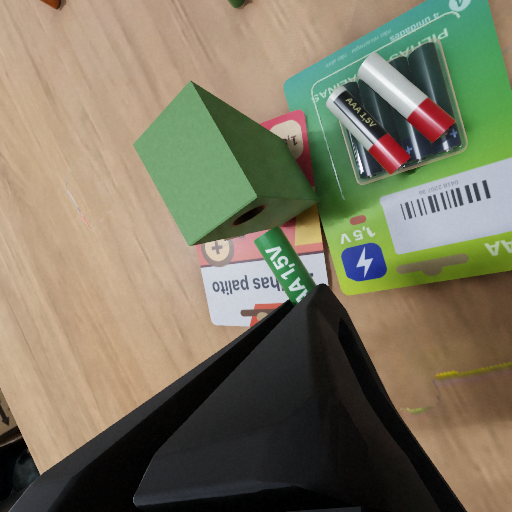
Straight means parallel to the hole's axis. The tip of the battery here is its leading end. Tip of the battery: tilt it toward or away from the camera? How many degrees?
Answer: Away, 5°

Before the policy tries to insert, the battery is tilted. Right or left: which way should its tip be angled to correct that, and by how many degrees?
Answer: Right, 2 degrees

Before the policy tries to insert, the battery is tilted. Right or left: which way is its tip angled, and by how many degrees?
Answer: Left, 2 degrees

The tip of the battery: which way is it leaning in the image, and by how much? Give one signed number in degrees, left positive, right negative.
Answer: 2°

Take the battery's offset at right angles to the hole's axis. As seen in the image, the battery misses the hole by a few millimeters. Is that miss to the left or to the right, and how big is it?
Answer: To the right, 2.1 mm
